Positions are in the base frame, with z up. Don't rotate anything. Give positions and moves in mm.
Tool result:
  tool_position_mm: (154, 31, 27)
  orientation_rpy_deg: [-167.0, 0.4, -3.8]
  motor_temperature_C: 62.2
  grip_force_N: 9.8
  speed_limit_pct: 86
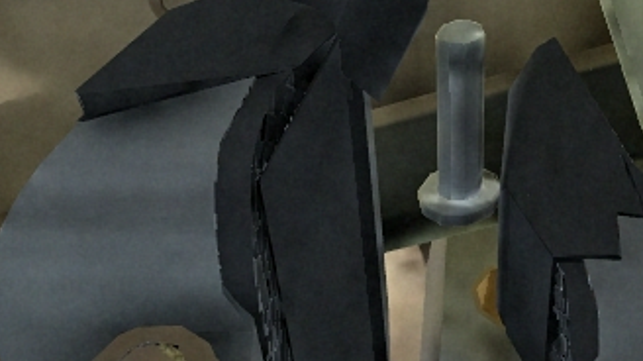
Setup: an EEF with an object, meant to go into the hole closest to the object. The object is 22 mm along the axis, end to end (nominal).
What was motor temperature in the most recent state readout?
62.2 C
